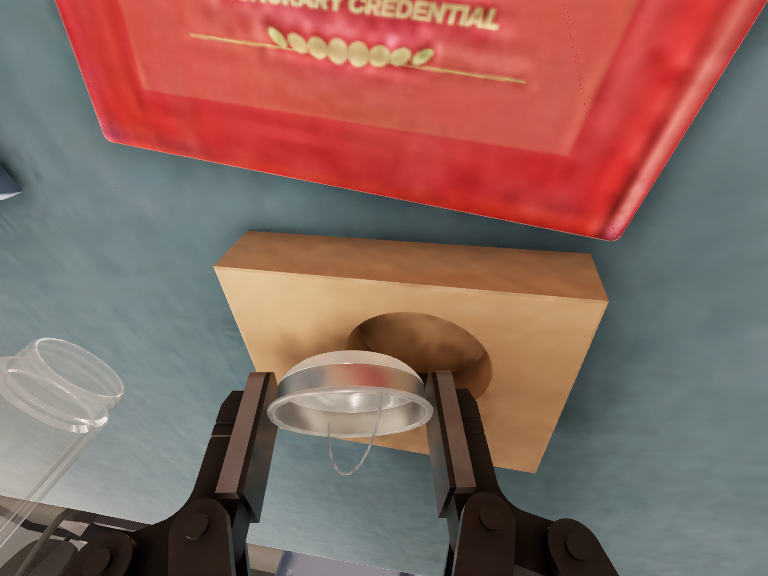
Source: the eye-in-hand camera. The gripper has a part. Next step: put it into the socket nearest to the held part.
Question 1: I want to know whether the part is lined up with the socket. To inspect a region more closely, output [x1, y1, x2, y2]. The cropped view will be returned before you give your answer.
[70, 126, 520, 576]
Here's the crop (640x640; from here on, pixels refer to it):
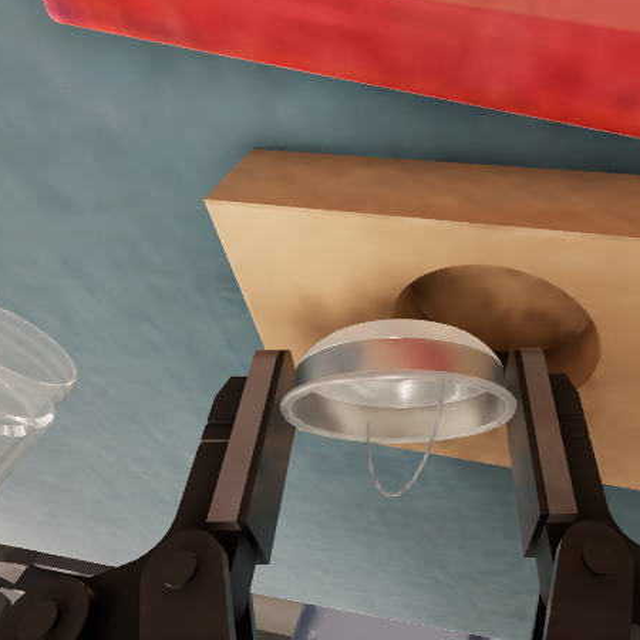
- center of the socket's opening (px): (491, 343)
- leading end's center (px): (401, 350)
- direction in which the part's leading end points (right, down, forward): [-0.03, -0.83, 0.56]
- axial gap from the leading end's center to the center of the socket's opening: 9.1 mm
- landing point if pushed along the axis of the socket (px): (411, 321)
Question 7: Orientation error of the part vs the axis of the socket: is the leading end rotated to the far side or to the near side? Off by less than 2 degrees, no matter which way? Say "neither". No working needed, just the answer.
near side
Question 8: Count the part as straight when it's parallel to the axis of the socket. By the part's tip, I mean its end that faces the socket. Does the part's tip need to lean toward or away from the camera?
It needs to lean away from the camera.
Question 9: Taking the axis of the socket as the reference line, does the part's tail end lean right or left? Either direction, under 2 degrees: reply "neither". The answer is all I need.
right
